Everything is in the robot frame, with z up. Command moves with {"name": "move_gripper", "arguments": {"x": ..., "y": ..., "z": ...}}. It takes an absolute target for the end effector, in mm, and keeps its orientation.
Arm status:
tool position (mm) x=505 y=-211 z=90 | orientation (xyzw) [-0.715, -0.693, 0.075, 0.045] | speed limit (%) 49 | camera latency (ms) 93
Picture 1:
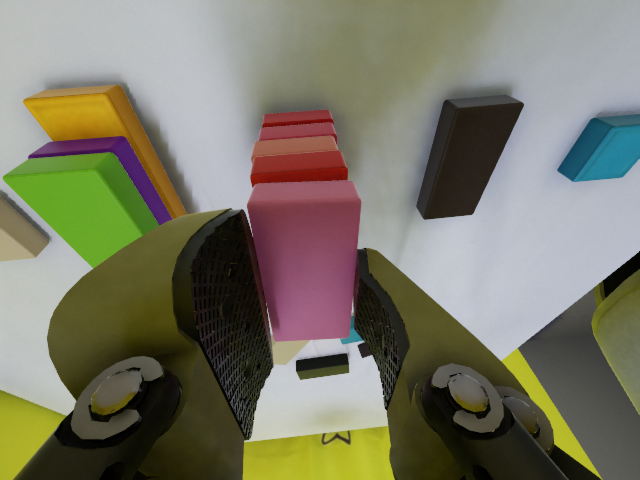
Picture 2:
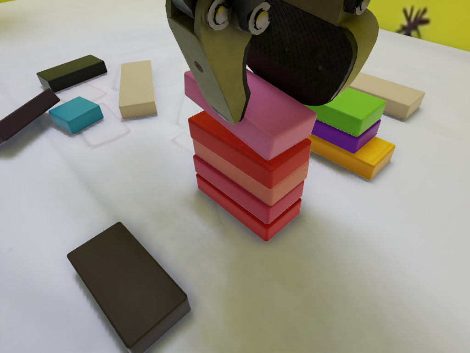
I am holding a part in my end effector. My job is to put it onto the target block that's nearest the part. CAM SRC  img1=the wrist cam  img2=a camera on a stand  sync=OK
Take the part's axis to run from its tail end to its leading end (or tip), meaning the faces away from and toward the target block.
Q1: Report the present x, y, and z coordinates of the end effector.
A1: x=505 y=-211 z=90
